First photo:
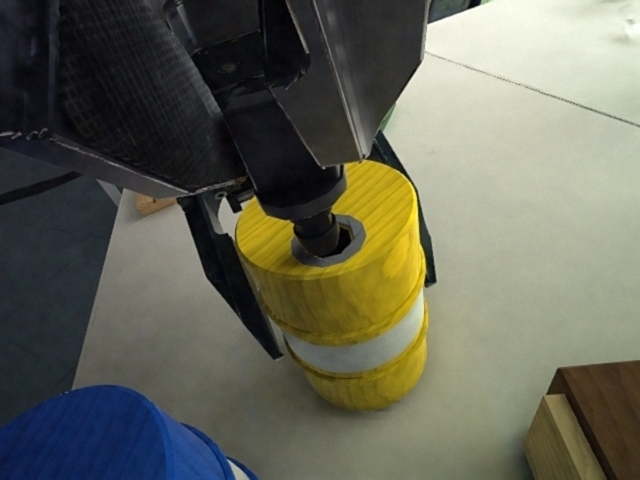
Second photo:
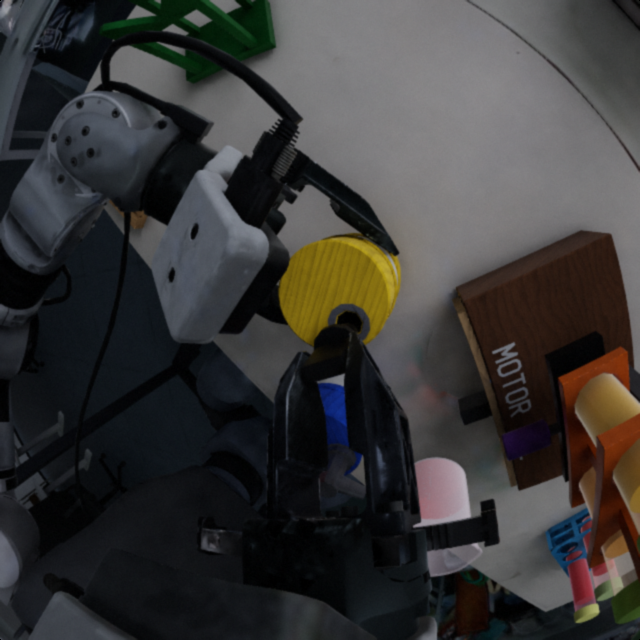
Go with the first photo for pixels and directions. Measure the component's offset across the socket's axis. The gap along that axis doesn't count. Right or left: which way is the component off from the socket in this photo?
It's off to the left.

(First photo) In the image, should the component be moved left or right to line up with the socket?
Right

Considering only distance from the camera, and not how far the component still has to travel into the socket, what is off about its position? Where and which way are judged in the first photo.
It is too close to the camera
